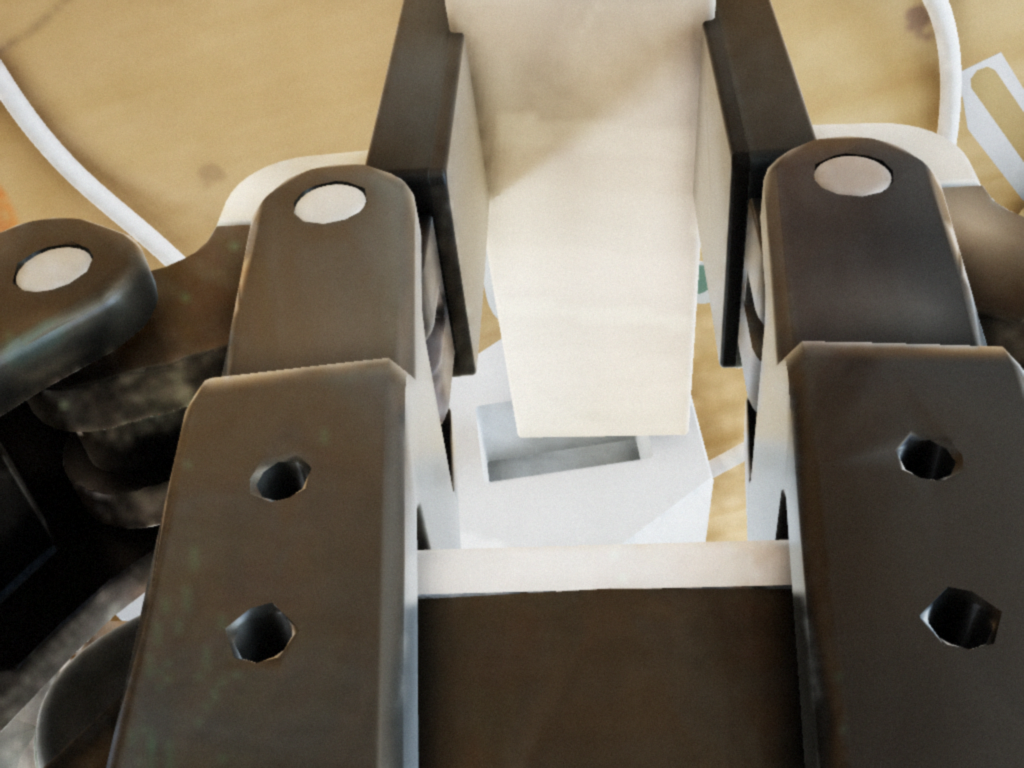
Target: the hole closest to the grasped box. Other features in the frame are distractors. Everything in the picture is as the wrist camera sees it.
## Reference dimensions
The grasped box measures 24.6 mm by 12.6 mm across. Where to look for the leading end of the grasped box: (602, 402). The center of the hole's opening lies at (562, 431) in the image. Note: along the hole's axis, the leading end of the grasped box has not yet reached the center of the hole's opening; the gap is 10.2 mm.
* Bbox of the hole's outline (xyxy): [474, 381, 653, 483]
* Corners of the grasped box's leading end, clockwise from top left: (521, 369), (684, 366), (688, 436), (517, 439)
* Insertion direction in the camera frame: [0.09, 0.56, 0.82]
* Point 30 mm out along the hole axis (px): (550, 313)
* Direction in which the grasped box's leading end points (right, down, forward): [0.10, 0.58, 0.81]
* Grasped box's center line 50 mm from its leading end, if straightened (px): (592, 151)
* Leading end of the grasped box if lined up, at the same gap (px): (558, 395)
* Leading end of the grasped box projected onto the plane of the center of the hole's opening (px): (603, 438)
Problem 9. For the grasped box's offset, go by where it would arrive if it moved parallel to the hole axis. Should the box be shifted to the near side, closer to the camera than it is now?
No
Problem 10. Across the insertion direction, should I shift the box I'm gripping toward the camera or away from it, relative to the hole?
I should shift it away from the camera.
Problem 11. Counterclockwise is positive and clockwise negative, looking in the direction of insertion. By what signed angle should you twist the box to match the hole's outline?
+9°
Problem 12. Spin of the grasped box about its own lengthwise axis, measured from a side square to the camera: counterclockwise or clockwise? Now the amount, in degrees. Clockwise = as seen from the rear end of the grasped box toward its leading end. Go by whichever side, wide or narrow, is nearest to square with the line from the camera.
Clockwise, 2°
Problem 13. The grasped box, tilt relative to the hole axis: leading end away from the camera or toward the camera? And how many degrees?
Toward, 2°
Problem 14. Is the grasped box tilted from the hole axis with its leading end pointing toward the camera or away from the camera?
Toward
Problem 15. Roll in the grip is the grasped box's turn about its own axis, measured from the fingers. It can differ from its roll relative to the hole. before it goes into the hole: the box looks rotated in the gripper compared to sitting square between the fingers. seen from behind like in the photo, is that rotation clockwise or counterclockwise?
clockwise
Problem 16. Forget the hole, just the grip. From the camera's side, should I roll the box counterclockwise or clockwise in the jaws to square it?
counterclockwise
